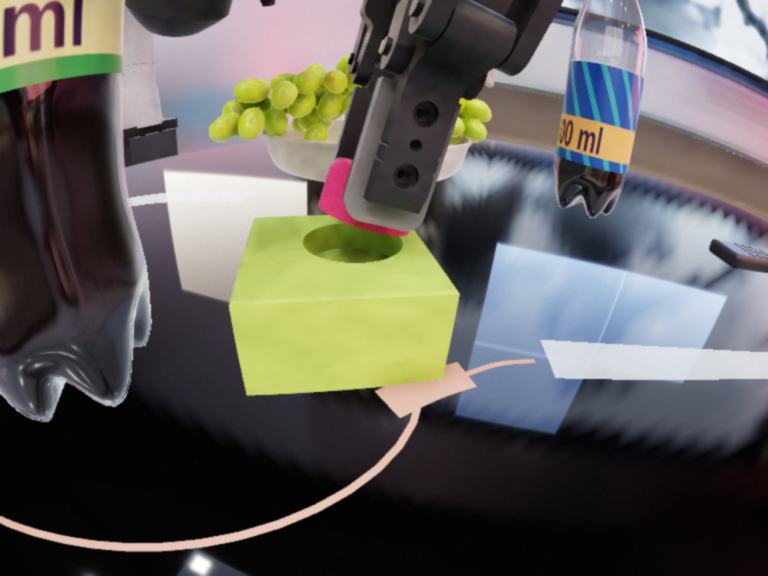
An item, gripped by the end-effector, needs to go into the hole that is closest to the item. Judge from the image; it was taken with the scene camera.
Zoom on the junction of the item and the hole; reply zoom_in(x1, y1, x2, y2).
zoom_in(300, 140, 510, 350)
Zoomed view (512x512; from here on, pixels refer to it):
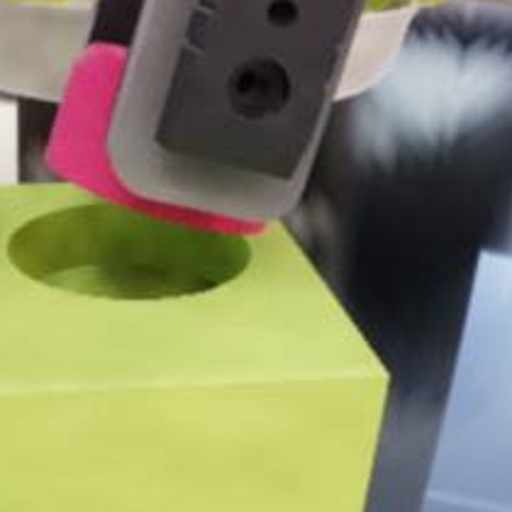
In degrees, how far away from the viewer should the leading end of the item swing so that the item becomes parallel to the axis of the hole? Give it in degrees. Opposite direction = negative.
7
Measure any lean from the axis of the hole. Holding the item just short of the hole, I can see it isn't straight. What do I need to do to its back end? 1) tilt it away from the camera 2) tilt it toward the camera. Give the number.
2
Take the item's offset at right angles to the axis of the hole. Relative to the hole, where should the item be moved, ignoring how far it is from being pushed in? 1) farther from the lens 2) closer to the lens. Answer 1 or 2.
2
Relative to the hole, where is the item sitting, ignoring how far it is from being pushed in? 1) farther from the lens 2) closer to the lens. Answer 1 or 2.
1
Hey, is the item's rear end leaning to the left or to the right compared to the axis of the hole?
right
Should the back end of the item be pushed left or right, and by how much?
Left, 15°
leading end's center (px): [155, 189]
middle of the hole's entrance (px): [129, 245]
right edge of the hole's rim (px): [250, 250]
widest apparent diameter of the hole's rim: 244 px
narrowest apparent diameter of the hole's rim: 96 px
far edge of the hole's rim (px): [132, 203]
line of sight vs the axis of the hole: 67°
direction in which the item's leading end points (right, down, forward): [-0.32, 0.88, 0.35]
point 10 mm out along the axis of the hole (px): [131, 172]
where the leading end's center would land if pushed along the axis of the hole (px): [153, 235]
